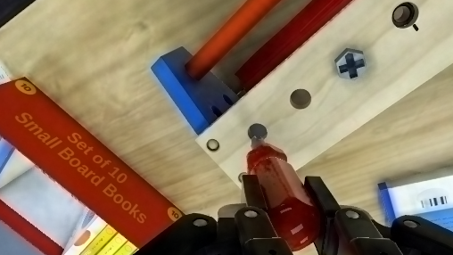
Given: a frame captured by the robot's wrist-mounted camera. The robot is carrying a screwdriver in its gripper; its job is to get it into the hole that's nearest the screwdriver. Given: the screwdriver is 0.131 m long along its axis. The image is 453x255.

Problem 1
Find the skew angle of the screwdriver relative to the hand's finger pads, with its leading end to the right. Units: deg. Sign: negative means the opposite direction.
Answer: -1
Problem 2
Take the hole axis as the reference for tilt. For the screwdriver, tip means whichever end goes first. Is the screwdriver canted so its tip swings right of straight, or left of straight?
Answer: Left
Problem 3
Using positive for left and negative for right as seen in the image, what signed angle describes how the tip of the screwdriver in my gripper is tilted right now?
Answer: 12°
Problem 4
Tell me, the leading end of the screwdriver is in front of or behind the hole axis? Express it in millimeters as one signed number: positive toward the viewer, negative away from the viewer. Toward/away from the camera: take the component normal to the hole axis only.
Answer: -3
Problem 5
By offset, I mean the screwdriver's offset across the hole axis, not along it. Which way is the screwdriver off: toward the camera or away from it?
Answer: Away from the camera, 3 mm.
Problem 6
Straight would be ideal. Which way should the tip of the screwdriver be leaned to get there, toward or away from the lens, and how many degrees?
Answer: Toward the lens, 10°
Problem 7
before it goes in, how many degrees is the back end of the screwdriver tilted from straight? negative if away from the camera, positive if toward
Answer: +10°
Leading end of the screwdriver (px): (255, 138)
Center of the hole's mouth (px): (257, 132)
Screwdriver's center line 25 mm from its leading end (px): (259, 148)
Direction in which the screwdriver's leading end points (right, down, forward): [-0.03, -0.34, 0.94]
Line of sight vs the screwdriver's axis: 17°
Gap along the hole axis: 6 mm
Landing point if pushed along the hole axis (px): (256, 135)
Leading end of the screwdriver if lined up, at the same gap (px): (256, 135)
